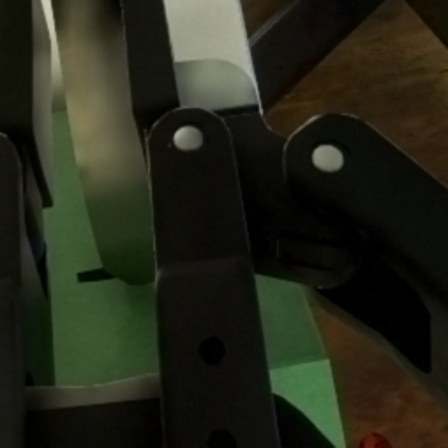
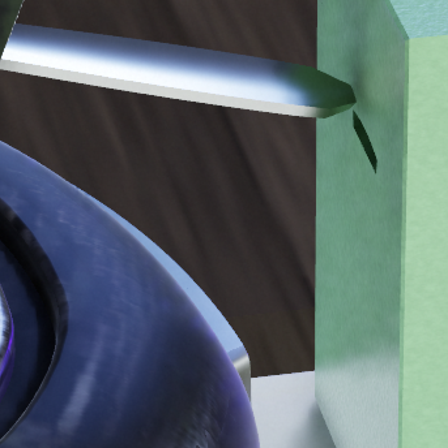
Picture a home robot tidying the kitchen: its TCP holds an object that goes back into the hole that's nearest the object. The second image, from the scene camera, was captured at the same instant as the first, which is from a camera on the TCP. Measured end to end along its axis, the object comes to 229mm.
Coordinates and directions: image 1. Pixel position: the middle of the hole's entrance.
[115, 271]

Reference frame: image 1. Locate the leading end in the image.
[142, 279]

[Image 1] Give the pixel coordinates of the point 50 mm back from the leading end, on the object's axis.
[107, 109]

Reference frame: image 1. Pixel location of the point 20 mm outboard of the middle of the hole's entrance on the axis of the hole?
[97, 192]

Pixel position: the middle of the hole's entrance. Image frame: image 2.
[364, 139]

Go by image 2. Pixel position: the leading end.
[351, 96]

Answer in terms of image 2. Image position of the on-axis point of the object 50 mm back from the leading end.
[76, 55]

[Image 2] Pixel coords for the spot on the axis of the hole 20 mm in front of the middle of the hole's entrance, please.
[252, 151]

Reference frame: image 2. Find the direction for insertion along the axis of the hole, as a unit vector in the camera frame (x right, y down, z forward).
[0.98, -0.11, 0.15]

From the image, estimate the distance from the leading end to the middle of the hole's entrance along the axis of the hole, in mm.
1.0 mm

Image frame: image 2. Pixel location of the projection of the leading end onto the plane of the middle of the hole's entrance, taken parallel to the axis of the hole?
[357, 95]

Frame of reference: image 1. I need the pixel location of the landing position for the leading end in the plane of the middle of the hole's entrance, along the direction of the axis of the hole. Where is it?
[143, 283]

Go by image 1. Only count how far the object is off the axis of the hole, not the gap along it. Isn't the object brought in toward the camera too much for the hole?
Yes

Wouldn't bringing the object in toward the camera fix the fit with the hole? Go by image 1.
No

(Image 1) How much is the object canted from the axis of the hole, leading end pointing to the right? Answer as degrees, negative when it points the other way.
0

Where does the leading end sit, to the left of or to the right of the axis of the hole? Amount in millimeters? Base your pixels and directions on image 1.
right, 5.7 mm

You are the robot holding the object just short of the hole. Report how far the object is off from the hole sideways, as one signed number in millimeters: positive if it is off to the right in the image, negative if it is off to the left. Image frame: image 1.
+5.7 mm

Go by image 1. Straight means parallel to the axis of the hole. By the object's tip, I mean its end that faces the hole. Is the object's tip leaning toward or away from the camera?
It's leaning away from the camera.

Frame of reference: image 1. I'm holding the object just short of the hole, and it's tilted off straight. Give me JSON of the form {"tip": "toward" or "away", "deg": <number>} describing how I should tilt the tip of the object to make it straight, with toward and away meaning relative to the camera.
{"tip": "toward", "deg": 15}

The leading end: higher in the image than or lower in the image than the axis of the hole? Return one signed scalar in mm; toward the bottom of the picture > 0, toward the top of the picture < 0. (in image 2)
-7.8

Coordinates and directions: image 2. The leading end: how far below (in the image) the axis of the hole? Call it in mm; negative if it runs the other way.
-7.8
